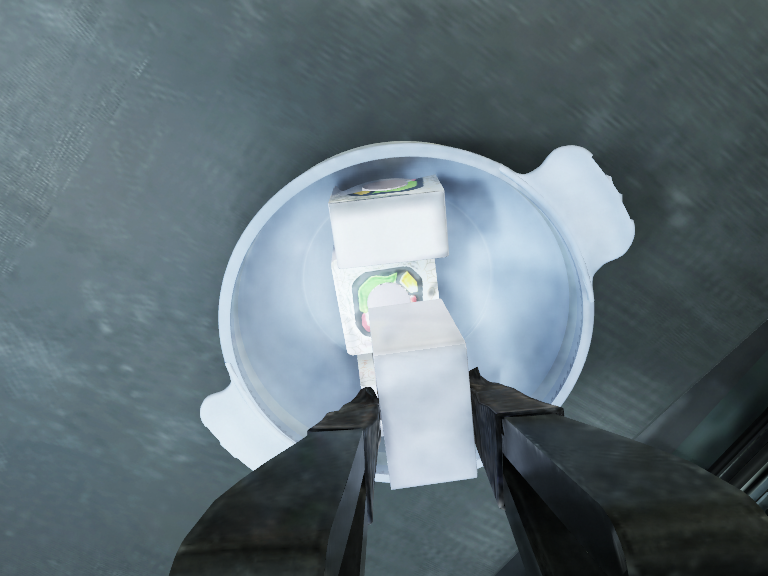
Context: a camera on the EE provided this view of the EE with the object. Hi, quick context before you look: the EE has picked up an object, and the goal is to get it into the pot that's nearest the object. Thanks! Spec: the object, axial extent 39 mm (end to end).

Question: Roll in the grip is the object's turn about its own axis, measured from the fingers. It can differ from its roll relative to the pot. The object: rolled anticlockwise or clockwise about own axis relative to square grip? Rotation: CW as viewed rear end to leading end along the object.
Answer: anticlockwise

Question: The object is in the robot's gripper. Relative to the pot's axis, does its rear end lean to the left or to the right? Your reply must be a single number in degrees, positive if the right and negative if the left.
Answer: 1.8

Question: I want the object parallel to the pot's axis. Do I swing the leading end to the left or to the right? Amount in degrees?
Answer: 1.8° right

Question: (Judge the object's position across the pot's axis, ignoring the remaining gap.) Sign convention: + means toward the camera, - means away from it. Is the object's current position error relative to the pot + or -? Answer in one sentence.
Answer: The error is -.

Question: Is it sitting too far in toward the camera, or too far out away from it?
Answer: Too far out away from it

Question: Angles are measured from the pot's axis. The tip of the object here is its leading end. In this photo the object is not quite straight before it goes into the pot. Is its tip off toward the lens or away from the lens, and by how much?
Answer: Away from the lens, 5.0°

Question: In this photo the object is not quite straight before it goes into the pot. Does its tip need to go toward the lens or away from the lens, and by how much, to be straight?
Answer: Toward the lens, 5.0°

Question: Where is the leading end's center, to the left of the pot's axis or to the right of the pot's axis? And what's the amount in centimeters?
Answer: 0.06 cm left

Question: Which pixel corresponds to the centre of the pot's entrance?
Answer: (407, 333)

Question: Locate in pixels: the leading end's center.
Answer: (410, 358)

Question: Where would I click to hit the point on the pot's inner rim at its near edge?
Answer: (374, 157)

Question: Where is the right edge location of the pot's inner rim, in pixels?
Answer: (581, 300)

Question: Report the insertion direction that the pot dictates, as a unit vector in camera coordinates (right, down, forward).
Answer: [-0.04, -0.35, 0.94]

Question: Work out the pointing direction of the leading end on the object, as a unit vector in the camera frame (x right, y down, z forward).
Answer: [-0.06, -0.26, 0.96]

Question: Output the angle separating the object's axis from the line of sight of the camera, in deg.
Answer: 23.3

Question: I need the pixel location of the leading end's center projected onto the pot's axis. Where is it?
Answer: (411, 349)

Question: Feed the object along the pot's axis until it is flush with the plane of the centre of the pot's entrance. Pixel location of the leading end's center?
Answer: (407, 342)

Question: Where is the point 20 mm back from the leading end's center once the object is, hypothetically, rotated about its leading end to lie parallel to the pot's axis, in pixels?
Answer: (417, 393)
